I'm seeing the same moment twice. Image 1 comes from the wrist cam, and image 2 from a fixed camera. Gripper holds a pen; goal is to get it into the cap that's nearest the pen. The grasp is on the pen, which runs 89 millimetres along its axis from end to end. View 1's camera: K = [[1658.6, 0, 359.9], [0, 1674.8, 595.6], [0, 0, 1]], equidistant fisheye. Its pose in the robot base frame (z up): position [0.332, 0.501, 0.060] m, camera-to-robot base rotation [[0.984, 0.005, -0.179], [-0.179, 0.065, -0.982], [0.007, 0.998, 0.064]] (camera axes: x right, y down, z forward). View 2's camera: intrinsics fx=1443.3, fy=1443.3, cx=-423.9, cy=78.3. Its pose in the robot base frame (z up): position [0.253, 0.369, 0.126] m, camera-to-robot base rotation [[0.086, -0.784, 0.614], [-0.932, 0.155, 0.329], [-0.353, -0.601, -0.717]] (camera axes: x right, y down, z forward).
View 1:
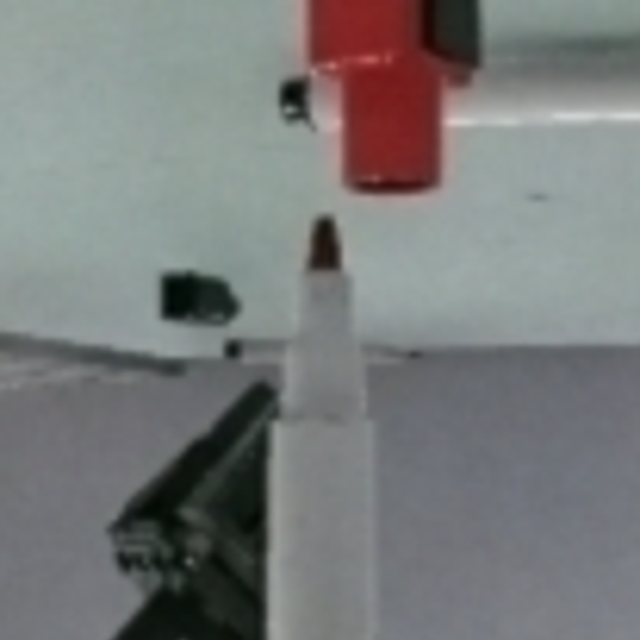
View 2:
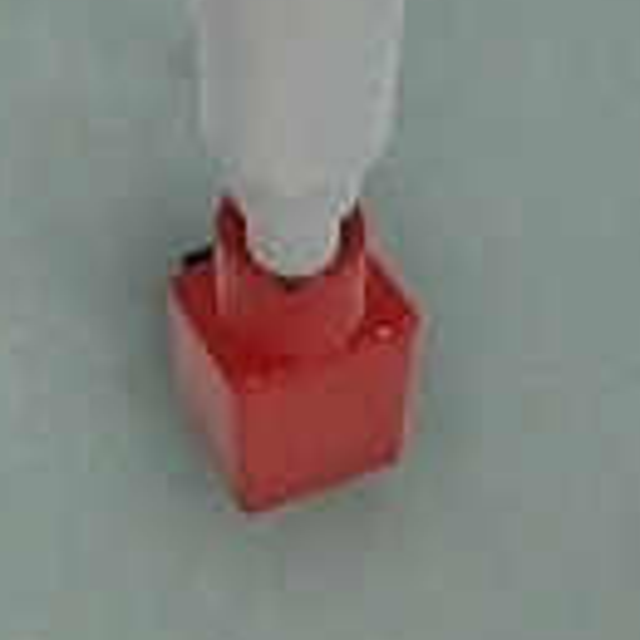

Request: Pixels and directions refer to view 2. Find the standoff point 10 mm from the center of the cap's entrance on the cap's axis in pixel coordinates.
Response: (289, 140)
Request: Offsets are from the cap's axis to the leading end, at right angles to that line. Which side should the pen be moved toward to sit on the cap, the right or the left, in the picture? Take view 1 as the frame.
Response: right
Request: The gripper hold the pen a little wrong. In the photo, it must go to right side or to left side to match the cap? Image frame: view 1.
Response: Right side
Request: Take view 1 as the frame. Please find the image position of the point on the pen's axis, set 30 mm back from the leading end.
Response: (322, 557)
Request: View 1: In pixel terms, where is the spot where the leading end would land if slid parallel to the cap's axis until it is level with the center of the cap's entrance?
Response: (324, 187)
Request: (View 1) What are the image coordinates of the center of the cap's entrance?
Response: (392, 187)
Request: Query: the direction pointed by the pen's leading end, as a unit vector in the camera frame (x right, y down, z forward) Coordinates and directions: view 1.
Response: [0.01, -1.00, -0.07]
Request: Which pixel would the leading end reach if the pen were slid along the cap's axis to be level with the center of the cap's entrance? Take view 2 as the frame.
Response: (291, 303)
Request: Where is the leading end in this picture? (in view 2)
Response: (291, 284)
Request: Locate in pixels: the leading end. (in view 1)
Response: (325, 215)
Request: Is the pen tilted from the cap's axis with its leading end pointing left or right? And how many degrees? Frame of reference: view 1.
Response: Right, 0.8°
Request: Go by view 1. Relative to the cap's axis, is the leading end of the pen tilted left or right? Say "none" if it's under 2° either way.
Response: none
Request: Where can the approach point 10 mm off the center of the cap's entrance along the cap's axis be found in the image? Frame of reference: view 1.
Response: (393, 299)
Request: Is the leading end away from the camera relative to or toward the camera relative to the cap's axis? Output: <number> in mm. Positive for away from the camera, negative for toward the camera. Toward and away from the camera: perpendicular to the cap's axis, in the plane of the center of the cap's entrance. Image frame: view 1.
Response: 0.0
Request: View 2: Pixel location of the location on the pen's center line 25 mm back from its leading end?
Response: (295, 46)
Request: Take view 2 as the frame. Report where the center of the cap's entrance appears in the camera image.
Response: (289, 225)
